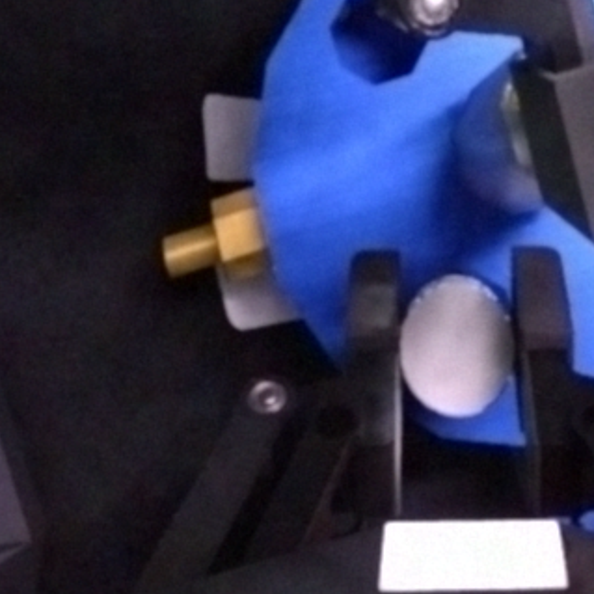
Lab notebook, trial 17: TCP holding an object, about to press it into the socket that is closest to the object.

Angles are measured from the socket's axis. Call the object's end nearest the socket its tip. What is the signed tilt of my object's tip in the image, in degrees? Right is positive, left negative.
7°
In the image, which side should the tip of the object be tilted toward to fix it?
Left
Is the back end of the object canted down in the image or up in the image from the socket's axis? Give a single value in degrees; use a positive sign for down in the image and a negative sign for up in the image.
2
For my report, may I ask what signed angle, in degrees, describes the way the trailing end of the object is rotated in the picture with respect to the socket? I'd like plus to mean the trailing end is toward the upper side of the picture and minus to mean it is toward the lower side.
-2°
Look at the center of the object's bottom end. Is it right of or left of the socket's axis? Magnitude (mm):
Left, 2 mm
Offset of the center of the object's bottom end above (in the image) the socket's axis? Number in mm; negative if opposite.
0
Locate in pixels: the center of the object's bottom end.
(455, 331)
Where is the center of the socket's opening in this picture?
(464, 329)
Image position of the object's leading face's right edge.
(506, 332)
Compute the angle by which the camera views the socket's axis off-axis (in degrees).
9°
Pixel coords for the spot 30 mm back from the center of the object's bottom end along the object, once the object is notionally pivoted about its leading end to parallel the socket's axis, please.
(482, 341)
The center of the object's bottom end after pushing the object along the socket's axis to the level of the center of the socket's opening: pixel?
(453, 330)
